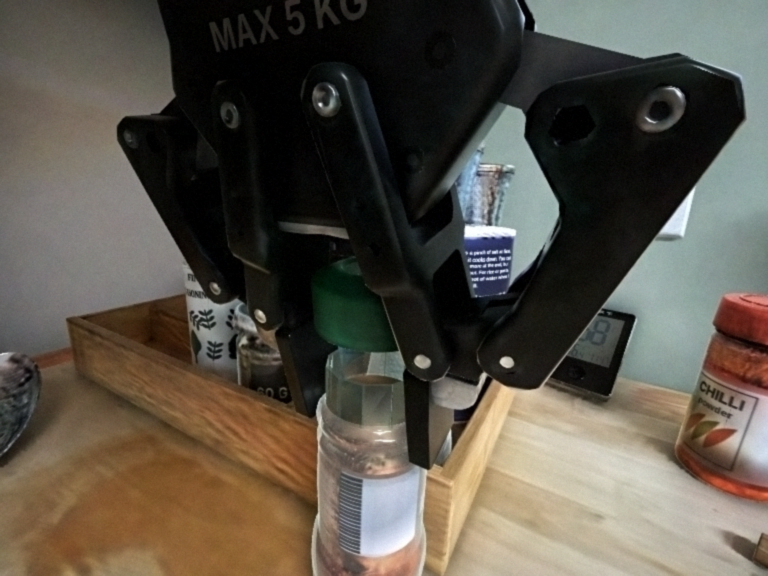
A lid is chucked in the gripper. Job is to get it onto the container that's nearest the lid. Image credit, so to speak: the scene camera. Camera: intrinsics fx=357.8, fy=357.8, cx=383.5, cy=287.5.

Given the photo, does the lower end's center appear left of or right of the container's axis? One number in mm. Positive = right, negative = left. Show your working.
Lower end at [376, 323], container at [376, 361]
Gap along the axis ≈ 14.9 mm
Pushed straight on, it lands at [374, 364]
Its miss has a component of 1.5 px left
Scale that way ≈ 2.93 px/mm
Offset = 1.5 / 2.93 = 0.5 mm
Answer: -0.5

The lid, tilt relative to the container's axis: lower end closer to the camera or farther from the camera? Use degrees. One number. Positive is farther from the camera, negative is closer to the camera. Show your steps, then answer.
Lower end at [376, 323]
10 mm back along its center line: [377, 294]
If it were straight, that would be at [377, 293]
The difference has a component of 0.7 px closer to the camera
At about 0.82 px/mm, that's 0.7 / 0.82 = 0.9 mm
Its back end leans asin(0.9 / 10) = 5° that way, so its lower end points farther from the camera
Answer: 5

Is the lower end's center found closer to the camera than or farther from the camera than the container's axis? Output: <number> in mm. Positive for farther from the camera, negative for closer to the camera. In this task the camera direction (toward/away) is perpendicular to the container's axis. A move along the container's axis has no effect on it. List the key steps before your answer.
Lower end at [376, 323], container at [376, 361]
Gap along the axis ≈ 14.9 mm
Pushed straight on, it lands at [374, 364]
Its miss has a component of 3.5 px closer to the camera
Scale that way ≈ 1.32 px/mm
Offset = 3.5 / 1.32 = 2.7 mm
Answer: -2.7

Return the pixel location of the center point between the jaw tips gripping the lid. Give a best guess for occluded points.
[372, 421]

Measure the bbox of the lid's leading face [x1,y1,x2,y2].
[314, 301, 437, 353]

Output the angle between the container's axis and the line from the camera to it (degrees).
64

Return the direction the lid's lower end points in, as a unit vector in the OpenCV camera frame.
[-0.03, 0.94, 0.33]

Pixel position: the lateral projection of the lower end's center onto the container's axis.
[377, 320]
